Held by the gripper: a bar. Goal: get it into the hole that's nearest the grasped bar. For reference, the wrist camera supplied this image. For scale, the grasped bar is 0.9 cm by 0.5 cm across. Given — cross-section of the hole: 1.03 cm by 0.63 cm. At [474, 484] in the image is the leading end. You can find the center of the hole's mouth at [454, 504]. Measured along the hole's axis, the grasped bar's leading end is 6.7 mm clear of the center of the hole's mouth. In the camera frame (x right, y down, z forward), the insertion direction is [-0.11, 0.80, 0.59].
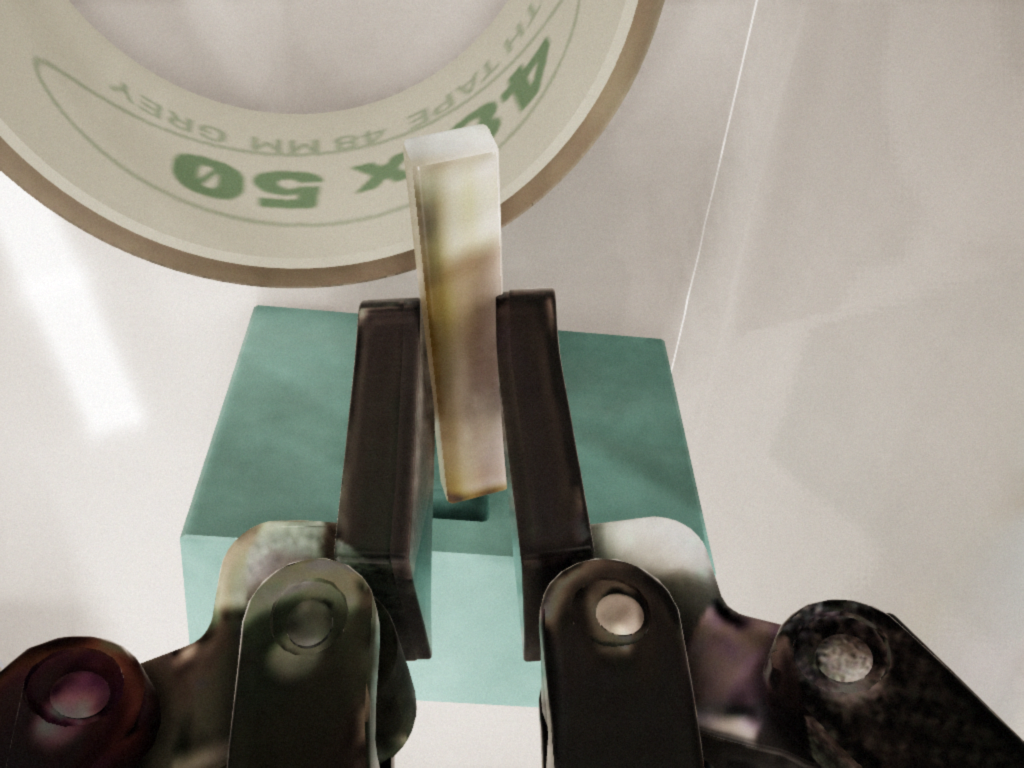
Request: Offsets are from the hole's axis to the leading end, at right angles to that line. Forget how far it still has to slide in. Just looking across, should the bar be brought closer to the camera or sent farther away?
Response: farther away
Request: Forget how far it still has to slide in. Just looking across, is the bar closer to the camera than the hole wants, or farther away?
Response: closer
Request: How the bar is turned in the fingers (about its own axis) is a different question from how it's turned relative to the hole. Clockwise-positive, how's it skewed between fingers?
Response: -14.7°
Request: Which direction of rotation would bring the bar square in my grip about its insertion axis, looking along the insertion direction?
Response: Clockwise
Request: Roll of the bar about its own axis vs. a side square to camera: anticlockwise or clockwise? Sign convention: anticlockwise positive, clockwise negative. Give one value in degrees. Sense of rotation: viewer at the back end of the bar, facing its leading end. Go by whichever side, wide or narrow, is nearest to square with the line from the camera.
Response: 12.3
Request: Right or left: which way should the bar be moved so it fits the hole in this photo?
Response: left
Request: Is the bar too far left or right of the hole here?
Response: right
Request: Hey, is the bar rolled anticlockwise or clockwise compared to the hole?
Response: anticlockwise
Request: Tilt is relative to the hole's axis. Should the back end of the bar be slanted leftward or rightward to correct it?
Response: It should be slanted rightward.
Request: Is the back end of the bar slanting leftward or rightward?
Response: It slants leftward.
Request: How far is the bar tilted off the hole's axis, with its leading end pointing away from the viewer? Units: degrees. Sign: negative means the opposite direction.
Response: 14.4
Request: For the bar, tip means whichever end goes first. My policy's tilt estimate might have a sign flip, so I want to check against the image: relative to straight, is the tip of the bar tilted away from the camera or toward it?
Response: The tip is tilted away from the camera.
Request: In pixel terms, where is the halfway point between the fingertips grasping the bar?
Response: [460, 341]
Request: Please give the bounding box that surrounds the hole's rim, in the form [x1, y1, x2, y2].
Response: [417, 487, 489, 522]
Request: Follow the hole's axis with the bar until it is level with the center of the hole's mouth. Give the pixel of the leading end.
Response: [470, 519]
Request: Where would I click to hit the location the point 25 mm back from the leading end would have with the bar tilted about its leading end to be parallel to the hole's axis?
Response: [492, 336]
